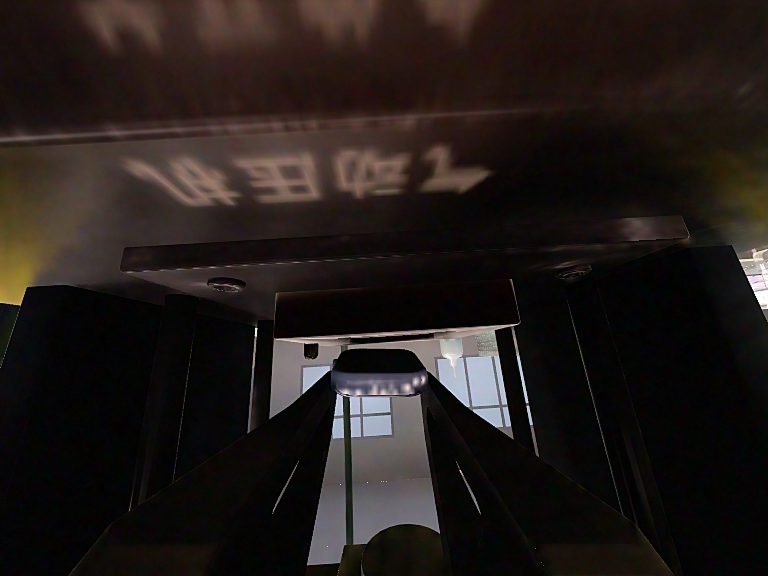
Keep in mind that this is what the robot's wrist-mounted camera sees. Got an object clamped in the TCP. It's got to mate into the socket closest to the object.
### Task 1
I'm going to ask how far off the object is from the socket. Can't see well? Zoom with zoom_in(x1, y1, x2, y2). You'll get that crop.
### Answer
zoom_in(190, 170, 500, 480)
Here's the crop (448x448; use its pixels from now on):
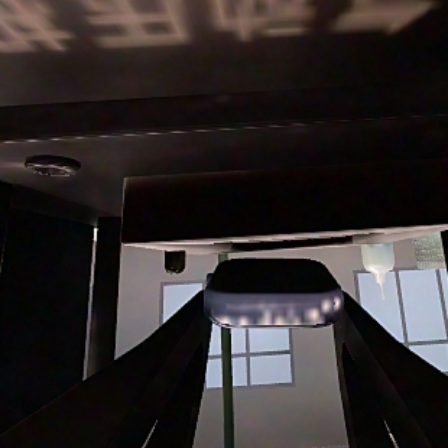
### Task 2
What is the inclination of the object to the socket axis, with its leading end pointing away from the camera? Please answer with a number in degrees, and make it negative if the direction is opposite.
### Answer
-13
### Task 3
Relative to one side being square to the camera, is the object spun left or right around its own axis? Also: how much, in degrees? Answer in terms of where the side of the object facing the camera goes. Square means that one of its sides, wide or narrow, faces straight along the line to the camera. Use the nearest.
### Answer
Right, 2 degrees
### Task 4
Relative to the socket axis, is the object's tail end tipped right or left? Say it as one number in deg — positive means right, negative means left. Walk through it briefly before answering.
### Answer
Leading end at (272, 271)
10 mm back along its center line: (272, 303)
If it were straight, that would be at (274, 305)
The difference has a component of 2.5 px left
At about 3.21 px/mm, that's 2.5 / 3.21 = 0.8 mm
Its tail end leans asin(0.8 / 10) = 5° that way, so its leading end points right
Answer: -5
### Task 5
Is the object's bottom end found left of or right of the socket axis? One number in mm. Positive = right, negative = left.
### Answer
-7.6
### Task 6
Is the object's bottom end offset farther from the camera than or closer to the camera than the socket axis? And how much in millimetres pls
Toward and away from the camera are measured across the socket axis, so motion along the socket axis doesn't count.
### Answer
Can't tell exactly from this view: somewhere between 8.0 mm closer and 20.0 mm farther. I'd look again from closer, or from another side.
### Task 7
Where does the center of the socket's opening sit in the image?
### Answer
(294, 243)
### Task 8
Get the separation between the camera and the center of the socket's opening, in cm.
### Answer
11.7 cm
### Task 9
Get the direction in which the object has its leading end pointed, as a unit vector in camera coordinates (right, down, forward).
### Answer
[0.02, -1.00, 0.03]
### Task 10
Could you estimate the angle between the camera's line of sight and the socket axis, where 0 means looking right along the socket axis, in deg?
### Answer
87 degrees
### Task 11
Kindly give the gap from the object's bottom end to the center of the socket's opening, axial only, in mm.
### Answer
8.2 mm
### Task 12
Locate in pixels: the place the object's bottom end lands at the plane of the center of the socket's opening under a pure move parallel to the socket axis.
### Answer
(271, 245)
